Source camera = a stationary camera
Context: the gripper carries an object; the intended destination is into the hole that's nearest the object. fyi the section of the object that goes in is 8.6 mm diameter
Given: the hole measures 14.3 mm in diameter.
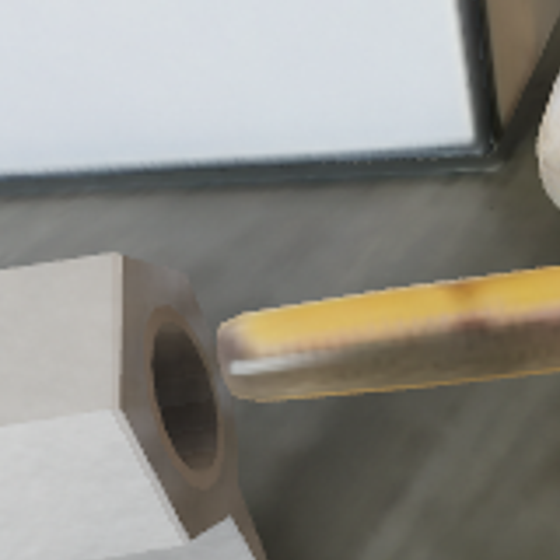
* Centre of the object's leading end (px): (230, 360)
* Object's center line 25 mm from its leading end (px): (516, 324)
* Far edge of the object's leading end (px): (241, 359)
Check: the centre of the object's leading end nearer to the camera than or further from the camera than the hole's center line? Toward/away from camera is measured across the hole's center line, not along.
Nearer
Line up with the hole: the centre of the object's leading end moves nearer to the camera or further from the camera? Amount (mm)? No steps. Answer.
Further, 6.1 mm
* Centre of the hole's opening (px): (188, 398)
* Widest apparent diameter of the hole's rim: 155 px
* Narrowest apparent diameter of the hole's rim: 56 px
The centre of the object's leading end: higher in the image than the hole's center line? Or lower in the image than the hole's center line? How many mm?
Higher, 2.7 mm
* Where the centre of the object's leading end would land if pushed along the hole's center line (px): (154, 372)
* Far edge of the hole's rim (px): (213, 393)
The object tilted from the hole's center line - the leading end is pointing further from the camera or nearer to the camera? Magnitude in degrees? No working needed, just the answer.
Nearer, 1°
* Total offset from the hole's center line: 6.7 mm
